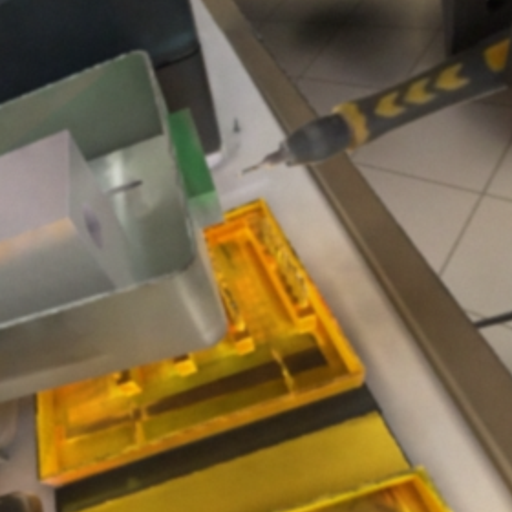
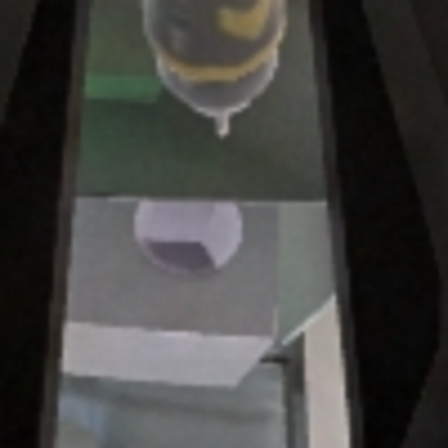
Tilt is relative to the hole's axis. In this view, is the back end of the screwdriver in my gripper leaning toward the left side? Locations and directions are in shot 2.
Yes
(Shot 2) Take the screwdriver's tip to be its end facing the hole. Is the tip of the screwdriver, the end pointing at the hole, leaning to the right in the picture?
Yes
